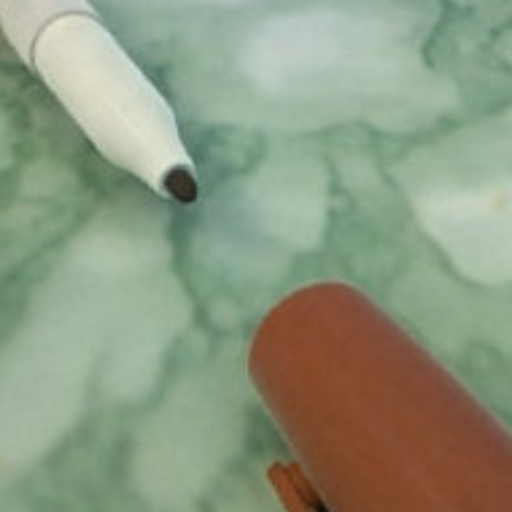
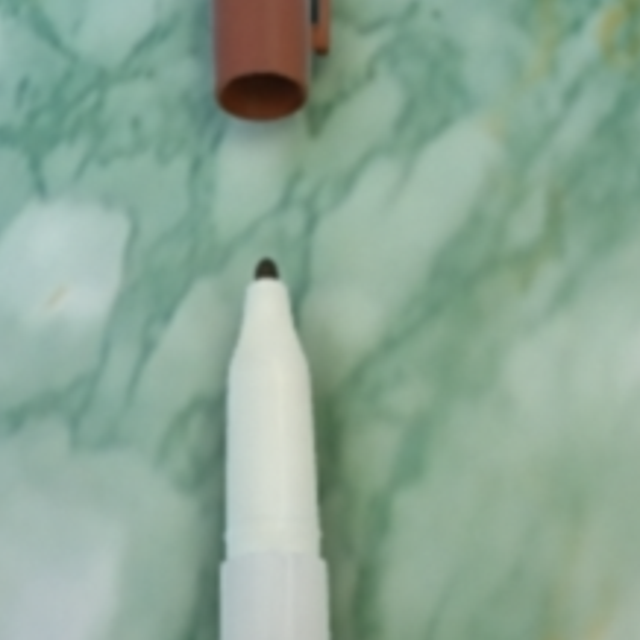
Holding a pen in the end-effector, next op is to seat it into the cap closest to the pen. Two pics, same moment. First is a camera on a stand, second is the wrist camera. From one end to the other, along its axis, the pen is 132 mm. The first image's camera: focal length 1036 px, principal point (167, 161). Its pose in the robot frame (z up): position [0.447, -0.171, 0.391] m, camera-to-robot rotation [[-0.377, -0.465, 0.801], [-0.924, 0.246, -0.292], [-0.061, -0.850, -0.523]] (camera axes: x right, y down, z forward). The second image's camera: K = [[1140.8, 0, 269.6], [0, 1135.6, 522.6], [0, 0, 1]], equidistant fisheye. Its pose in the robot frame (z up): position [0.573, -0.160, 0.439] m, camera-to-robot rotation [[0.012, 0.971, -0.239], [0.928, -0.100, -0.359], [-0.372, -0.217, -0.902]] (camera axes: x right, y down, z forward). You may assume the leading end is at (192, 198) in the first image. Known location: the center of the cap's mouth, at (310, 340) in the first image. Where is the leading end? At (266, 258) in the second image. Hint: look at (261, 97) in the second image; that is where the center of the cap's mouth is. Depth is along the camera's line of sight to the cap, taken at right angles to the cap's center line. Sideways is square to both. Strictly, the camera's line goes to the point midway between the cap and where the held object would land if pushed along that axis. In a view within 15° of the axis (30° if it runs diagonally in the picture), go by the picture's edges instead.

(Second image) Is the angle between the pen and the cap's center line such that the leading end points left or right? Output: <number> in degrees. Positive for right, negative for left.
-0.3
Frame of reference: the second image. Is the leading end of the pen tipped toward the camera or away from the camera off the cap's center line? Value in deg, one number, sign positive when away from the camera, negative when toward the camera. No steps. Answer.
2.5
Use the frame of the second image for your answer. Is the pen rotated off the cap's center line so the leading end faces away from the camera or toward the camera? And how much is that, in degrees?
2.5° away
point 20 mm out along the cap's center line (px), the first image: (199, 205)
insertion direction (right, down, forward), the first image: [0.38, 0.46, -0.81]
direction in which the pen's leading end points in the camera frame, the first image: [0.40, 0.48, -0.78]
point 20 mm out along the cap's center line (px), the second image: (264, 253)
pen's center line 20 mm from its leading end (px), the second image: (270, 438)
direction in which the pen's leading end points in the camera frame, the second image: [-0.02, -0.96, 0.27]
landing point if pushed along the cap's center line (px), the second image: (263, 95)
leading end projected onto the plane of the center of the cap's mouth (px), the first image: (306, 339)
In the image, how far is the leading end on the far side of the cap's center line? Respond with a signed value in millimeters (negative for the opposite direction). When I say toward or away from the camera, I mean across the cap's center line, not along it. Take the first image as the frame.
-0.4
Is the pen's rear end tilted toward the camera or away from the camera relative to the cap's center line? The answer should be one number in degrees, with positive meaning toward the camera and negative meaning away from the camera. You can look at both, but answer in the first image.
2.5
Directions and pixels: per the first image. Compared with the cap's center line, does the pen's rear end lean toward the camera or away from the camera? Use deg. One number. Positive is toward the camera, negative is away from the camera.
2.5
